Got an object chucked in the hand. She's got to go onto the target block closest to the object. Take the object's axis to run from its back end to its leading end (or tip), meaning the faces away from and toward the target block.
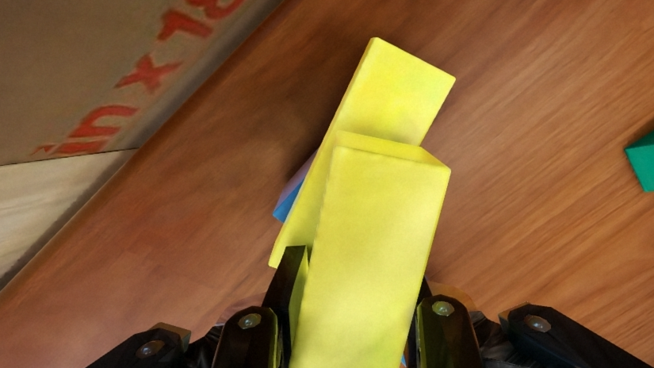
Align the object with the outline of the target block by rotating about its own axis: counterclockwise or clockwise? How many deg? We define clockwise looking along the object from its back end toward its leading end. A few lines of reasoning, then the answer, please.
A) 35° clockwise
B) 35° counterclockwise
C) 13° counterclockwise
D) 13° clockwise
Across its leading end, its midline runs from [318, 217] to [401, 233]
Matched to the target block, that would run from [321, 208] to [398, 242]
So it's rolled about 13° counterclockwise
Answer: D
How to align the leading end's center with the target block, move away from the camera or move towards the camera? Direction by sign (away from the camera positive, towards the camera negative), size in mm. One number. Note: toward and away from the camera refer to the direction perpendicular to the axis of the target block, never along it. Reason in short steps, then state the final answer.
Leading end at [360, 225], target block at [355, 179]
Gap along the axis ≈ 8.2 mm
Pushed straight on, it lands at [359, 213]
Its miss has a component of 34.1 px away from the camera
Scale that way ≈ 2.59 px/mm
Offset = 34.1 / 2.59 = 13.2 mm
Answer: -13.2
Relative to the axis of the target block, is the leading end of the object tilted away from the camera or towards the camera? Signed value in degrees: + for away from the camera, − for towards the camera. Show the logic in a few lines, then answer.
If it were straight, the object would be seen about 32° from end-on
It's seen about 24° from end-on
Its back end leans 32 - 24 = 8° towards the camera, so its leading end points away from the camera
Answer: 8
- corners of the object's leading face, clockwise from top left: [337, 129], [423, 147], [381, 313], [301, 299]
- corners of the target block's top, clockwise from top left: [375, 34], [458, 77], [339, 292], [266, 266]
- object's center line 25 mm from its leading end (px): [364, 266]
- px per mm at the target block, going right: 2.9
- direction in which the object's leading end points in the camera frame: [-0.04, -0.16, 0.99]
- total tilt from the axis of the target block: 8°
